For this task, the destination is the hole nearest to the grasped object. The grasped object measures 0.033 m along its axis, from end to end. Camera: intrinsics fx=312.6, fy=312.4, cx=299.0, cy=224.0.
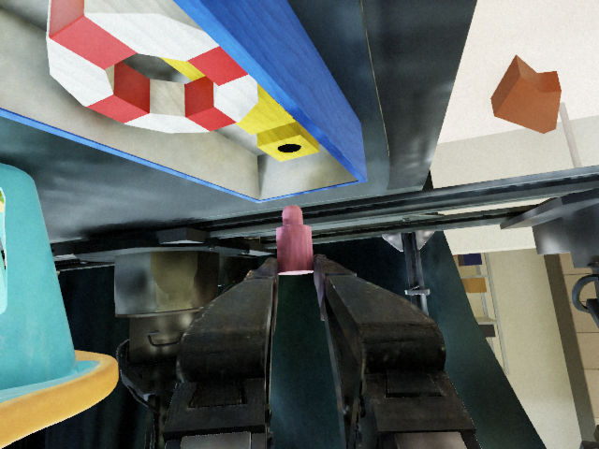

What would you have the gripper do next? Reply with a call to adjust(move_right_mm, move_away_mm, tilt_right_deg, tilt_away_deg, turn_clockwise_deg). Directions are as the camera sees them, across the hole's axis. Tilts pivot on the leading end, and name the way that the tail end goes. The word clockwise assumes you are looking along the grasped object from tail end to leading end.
adjust(0.9, -15.1, 0, 4, 0)
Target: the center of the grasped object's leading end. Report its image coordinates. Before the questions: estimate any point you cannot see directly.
[291, 207]
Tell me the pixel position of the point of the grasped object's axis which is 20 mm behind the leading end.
[294, 246]
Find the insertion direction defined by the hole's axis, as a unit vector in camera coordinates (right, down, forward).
[-0.07, -0.98, 0.17]
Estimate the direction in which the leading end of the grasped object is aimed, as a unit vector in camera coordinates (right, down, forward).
[-0.07, -0.97, 0.25]
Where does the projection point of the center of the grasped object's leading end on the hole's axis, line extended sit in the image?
[293, 199]
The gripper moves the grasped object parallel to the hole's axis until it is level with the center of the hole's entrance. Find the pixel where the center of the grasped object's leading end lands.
[288, 161]
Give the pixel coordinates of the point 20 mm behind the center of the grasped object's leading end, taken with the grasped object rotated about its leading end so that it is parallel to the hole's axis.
[294, 246]
